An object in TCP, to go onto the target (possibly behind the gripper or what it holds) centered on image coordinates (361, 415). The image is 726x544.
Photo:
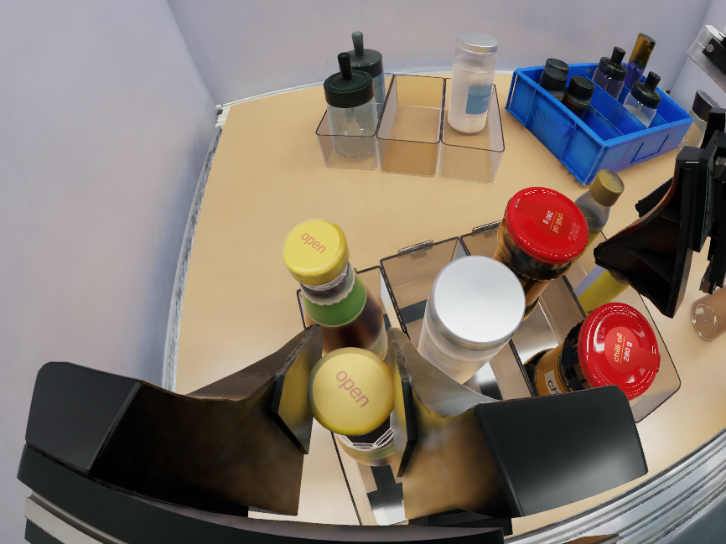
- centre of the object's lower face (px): [352, 394]
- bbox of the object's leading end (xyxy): [310, 354, 394, 436]
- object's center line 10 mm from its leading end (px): [350, 391]
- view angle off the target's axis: 7°
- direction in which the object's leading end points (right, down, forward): [-0.03, 0.49, 0.87]
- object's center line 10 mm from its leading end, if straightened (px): [348, 391]
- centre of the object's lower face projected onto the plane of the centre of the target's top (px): [352, 395]
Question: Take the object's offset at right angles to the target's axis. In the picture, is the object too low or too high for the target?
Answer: It's too high in the picture.
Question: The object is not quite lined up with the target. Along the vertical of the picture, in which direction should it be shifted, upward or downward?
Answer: Downward
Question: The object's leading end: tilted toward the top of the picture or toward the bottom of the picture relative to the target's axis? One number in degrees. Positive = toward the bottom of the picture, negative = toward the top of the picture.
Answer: +1
